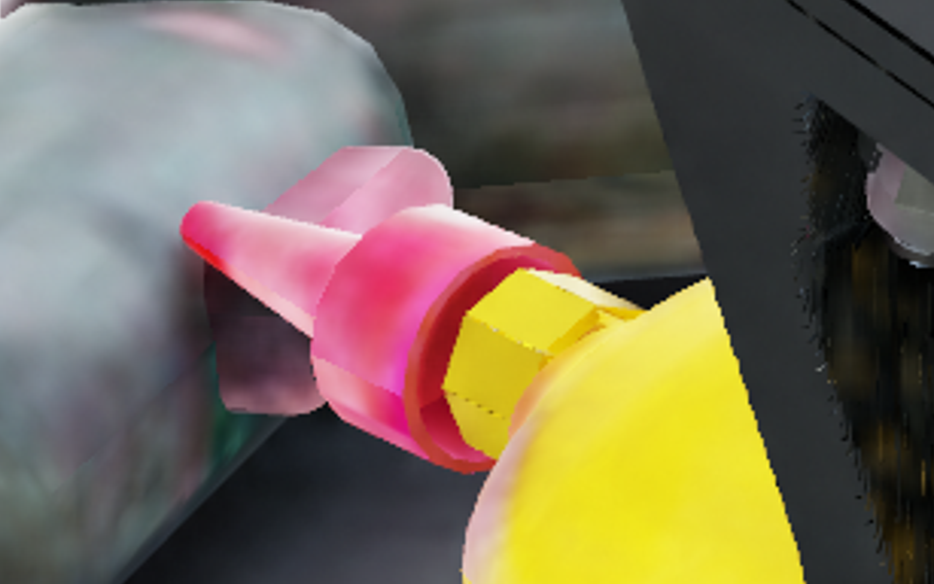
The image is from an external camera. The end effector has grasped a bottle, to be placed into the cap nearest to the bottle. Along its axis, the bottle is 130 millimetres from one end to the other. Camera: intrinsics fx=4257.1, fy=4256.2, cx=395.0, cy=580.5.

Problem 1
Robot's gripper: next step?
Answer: It's lined up and straight, so guide it straight in.

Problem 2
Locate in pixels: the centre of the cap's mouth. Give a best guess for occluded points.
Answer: (498, 359)

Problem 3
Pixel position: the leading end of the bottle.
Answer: (519, 359)

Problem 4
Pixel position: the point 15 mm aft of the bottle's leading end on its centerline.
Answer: (649, 423)

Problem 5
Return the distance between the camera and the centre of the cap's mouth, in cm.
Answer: 33.1 cm

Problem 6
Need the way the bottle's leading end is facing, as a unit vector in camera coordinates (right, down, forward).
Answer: [-0.63, -0.35, 0.69]

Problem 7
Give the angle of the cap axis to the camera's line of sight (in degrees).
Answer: 46

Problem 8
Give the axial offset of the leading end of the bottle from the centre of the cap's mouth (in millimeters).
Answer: 2.2

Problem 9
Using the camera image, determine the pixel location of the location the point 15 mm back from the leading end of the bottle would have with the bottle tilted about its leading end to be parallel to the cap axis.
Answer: (648, 422)

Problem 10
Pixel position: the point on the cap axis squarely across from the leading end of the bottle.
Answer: (516, 367)
